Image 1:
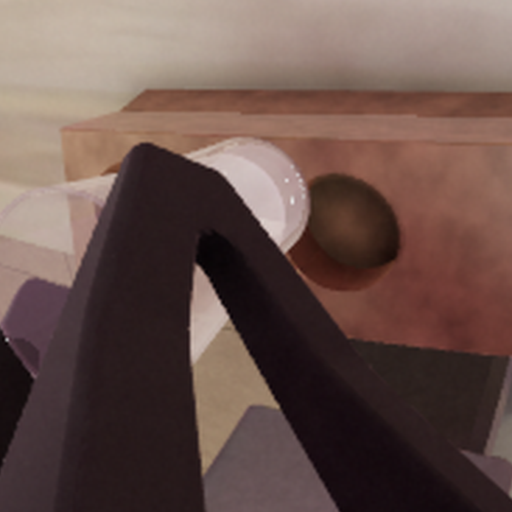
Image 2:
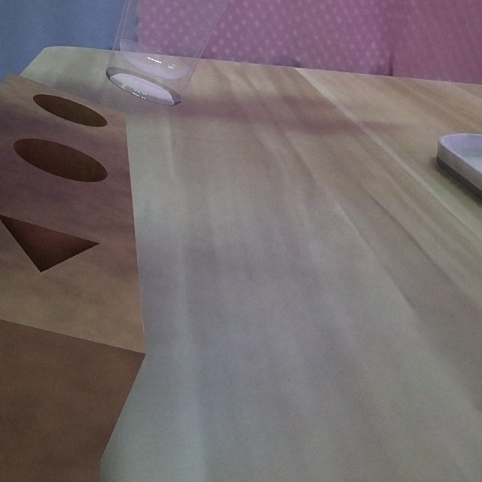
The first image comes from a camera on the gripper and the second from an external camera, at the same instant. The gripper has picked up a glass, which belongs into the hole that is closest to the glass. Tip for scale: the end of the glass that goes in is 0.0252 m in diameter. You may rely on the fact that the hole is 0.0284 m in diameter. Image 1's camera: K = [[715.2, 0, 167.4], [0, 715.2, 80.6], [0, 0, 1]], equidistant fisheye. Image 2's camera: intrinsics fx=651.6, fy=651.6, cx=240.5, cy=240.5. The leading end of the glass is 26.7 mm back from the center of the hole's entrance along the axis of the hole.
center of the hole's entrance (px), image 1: x=339, y=234
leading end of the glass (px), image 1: x=254, y=196
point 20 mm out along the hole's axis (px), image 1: x=305, y=266
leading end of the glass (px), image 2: x=142, y=90
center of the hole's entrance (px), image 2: x=61, y=159
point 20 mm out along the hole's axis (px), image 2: x=82, y=97
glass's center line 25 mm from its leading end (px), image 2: x=171, y=10
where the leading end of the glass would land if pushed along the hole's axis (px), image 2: x=114, y=168
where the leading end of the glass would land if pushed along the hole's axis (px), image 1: x=306, y=162
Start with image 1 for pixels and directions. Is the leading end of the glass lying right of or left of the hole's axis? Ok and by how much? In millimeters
left, 8.9 mm
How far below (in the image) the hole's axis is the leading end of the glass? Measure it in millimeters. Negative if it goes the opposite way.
-15.5
